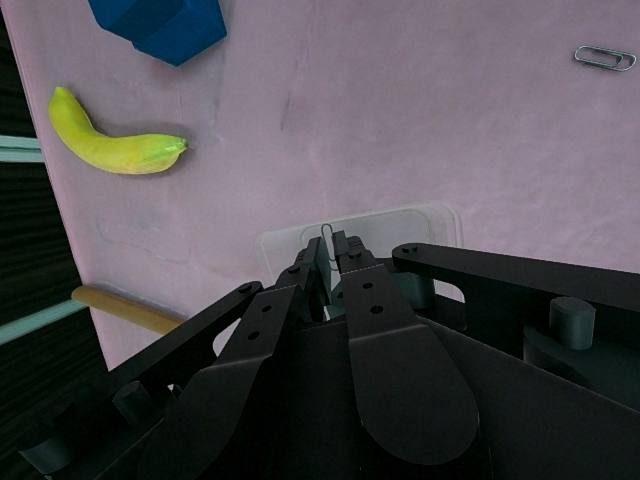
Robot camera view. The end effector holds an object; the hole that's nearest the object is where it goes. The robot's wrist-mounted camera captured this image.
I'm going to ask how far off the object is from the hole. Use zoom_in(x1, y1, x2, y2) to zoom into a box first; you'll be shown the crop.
zoom_in(280, 210, 390, 320)
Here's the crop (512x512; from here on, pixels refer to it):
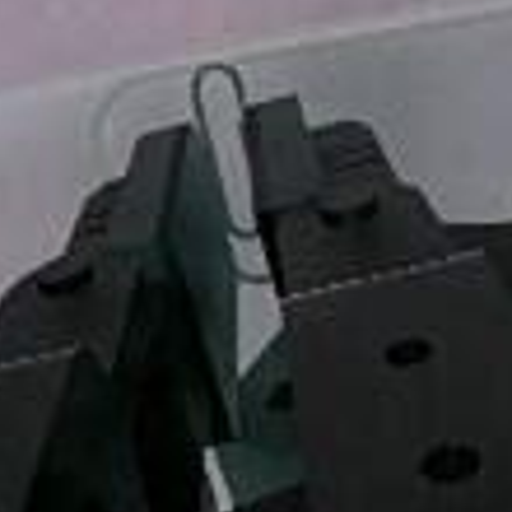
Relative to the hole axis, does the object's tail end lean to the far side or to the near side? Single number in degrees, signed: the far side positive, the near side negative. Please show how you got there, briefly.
If it were straight, the object would be seen about 70° from end-on
It's seen about 82° from end-on
Its tail end leans 82 - 70 = 12° to the far side, so its leading end points to the near side
Final answer: 12
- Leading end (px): x=263, y=284
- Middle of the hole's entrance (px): x=317, y=390
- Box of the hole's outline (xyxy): [266, 371, 370, 409]
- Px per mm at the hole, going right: 7.7
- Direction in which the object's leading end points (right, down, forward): [0.25, 0.97, -0.01]
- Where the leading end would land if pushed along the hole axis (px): x=303, y=401
